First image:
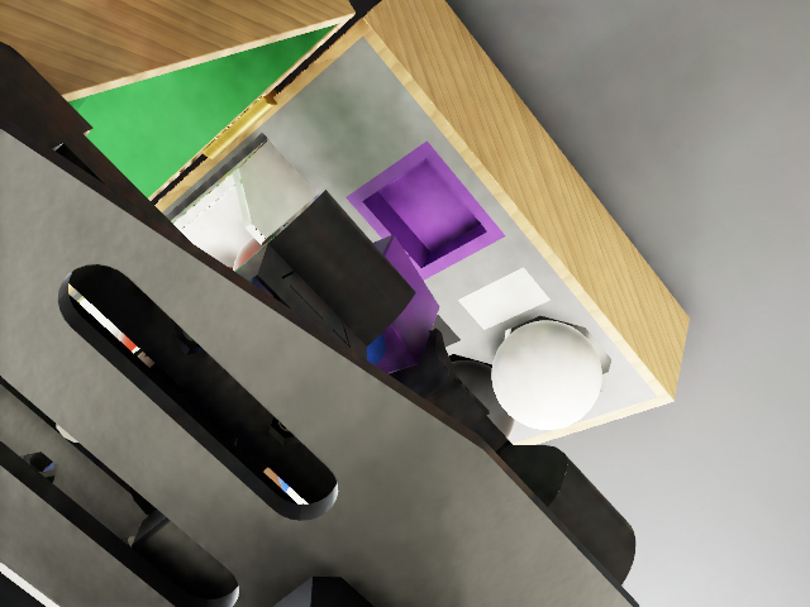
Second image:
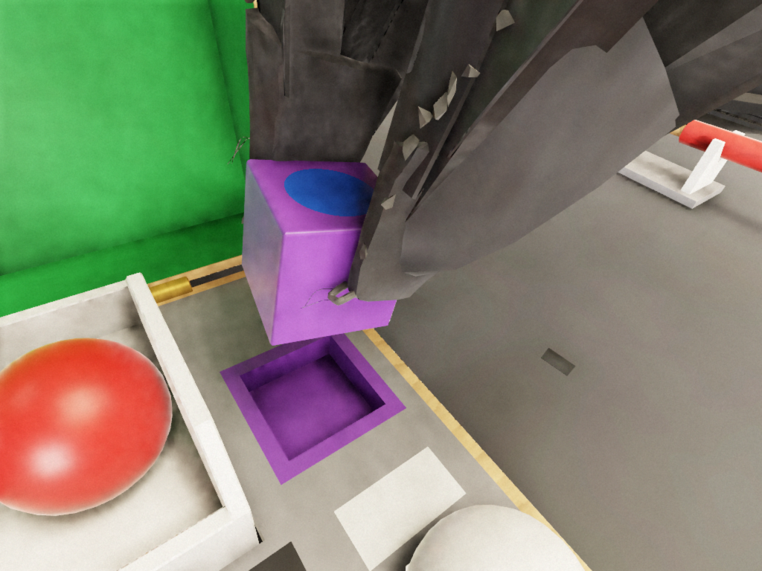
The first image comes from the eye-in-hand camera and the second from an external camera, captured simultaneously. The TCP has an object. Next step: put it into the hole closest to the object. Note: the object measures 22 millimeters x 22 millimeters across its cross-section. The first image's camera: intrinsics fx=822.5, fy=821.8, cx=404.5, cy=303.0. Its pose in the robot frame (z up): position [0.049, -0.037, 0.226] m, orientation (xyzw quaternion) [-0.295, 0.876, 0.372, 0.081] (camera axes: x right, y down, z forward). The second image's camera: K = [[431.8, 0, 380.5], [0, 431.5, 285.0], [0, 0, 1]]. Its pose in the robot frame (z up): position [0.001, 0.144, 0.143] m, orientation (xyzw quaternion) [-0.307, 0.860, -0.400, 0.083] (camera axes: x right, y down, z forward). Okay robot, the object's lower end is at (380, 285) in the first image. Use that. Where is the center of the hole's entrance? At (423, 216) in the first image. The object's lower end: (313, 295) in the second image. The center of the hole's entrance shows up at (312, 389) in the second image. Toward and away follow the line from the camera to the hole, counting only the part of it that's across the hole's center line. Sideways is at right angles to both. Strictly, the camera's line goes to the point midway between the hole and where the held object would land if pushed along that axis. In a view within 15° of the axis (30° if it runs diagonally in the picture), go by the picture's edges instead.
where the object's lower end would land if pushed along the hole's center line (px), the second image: (313, 390)
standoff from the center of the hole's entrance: 31 mm
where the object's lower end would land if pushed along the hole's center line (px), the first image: (424, 216)
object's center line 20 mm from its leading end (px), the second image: (330, 202)

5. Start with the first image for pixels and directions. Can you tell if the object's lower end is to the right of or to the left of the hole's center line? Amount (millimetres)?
0 mm
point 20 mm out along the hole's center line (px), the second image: (312, 333)

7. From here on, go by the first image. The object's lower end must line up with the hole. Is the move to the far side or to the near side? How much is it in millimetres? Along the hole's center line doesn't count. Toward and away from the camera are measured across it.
0 mm
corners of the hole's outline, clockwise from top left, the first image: (362, 200), (427, 157), (488, 233), (420, 268)
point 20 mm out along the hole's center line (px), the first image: (395, 259)

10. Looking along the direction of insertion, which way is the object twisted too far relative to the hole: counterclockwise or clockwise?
clockwise
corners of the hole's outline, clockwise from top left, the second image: (240, 374), (331, 334), (386, 405), (288, 461)

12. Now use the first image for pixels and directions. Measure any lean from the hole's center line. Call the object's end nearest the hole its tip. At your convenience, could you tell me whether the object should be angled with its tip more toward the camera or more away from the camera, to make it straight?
Toward

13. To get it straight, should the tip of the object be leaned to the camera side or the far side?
Lean it 7° to the camera side.
